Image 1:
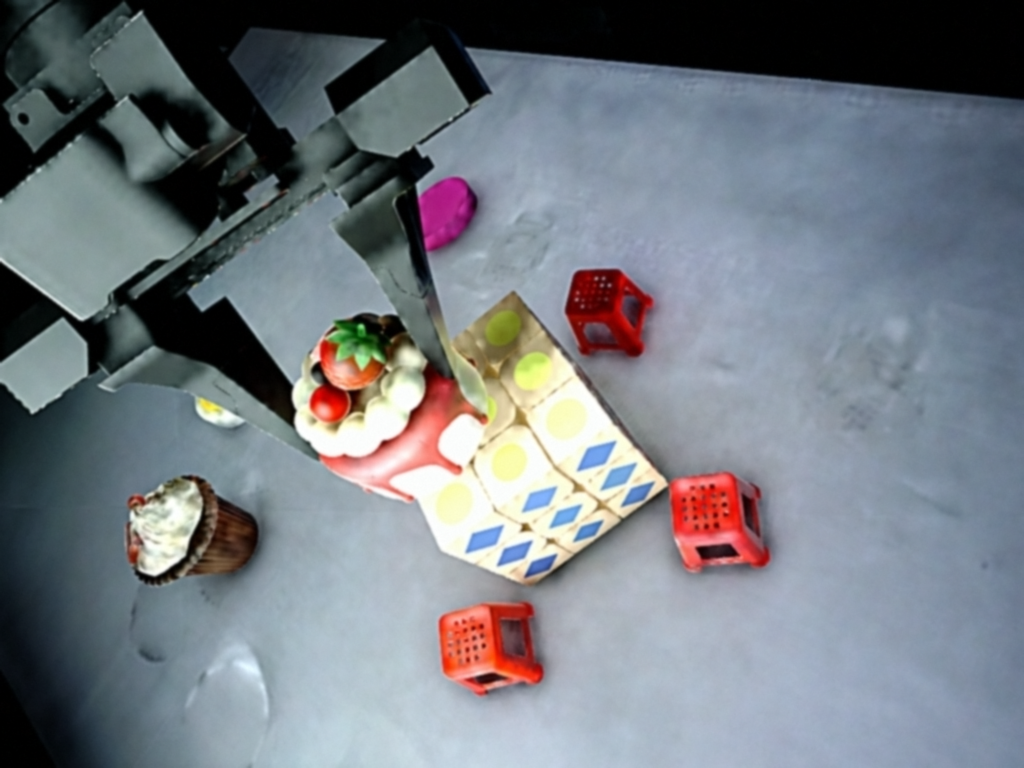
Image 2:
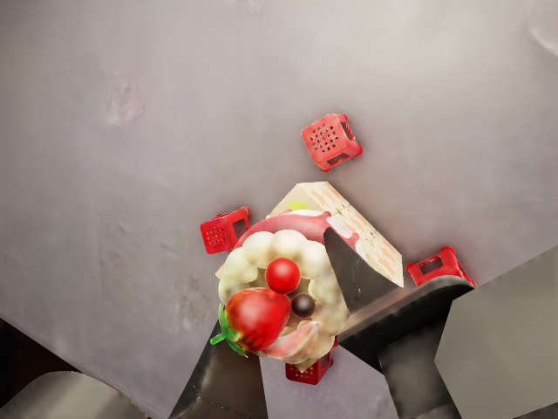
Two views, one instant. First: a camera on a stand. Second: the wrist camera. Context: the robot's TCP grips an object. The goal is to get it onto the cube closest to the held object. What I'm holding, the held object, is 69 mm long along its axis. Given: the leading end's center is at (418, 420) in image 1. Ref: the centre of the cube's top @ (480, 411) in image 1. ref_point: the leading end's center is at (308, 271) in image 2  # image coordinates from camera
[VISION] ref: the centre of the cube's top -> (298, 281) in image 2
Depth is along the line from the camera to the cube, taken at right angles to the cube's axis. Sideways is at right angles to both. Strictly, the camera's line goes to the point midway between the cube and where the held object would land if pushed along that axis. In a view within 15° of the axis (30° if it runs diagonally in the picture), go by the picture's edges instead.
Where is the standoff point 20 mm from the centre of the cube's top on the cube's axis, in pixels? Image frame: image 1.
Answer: (457, 394)
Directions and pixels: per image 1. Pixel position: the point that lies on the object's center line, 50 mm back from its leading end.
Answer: (342, 370)
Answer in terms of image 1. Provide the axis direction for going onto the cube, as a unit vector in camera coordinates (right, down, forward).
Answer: [0.44, 0.40, 0.81]
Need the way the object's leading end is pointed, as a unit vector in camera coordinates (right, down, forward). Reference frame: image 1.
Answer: [0.44, 0.40, 0.80]
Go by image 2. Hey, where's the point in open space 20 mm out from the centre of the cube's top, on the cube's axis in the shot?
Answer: (288, 292)
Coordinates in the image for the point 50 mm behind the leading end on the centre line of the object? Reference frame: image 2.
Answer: (276, 306)
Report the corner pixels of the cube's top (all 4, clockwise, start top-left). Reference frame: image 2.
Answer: (297, 182), (405, 291), (300, 375), (213, 273)
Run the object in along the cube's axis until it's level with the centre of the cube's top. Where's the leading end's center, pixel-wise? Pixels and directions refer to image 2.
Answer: (318, 260)
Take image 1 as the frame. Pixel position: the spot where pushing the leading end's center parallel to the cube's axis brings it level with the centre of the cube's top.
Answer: (447, 439)
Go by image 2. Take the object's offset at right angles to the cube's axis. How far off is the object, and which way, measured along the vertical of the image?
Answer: 15 mm toward the top
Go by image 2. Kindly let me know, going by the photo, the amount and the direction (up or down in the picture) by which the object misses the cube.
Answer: Up, 15 mm
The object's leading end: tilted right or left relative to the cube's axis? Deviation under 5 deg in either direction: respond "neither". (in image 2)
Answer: neither
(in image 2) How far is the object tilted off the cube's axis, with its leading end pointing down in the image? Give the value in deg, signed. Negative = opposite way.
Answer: 0
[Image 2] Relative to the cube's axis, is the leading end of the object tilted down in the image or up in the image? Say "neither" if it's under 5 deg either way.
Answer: neither
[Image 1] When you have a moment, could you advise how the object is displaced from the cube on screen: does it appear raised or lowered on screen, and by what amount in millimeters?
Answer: Lowered, 18 mm
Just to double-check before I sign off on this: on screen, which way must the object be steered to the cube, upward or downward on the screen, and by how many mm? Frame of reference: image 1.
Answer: Upward, 18 mm
